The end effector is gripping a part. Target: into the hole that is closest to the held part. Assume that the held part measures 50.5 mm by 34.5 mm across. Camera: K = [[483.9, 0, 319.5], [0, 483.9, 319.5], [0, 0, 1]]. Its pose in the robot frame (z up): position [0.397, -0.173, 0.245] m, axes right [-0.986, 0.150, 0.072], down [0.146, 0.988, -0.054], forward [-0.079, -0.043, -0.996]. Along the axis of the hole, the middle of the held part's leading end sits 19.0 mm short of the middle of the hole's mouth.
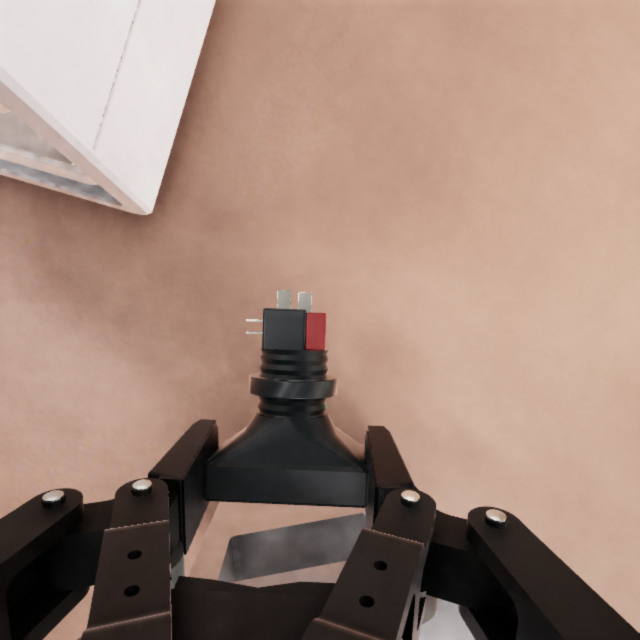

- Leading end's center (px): (289, 486)
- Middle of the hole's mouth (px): (302, 543)
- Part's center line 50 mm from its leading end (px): (294, 335)
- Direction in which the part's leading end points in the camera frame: [-0.03, 1.00, -0.01]
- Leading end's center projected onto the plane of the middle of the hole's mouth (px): (298, 544)
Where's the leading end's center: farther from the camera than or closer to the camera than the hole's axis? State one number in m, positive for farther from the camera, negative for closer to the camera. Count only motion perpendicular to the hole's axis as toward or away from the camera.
0.0005
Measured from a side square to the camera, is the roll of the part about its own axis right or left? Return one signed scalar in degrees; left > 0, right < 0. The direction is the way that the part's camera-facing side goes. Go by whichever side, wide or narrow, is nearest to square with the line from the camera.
4
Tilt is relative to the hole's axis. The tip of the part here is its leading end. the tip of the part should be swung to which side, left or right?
right
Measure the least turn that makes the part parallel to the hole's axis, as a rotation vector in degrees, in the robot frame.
[2, 0, 10]
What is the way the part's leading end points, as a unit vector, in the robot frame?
[0.18, 0.98, -0.04]
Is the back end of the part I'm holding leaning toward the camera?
Yes.
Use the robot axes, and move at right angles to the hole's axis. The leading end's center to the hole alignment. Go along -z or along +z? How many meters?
+z, 0.0004 m
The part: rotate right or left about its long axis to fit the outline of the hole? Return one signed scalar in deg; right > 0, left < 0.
6
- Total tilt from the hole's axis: 11°
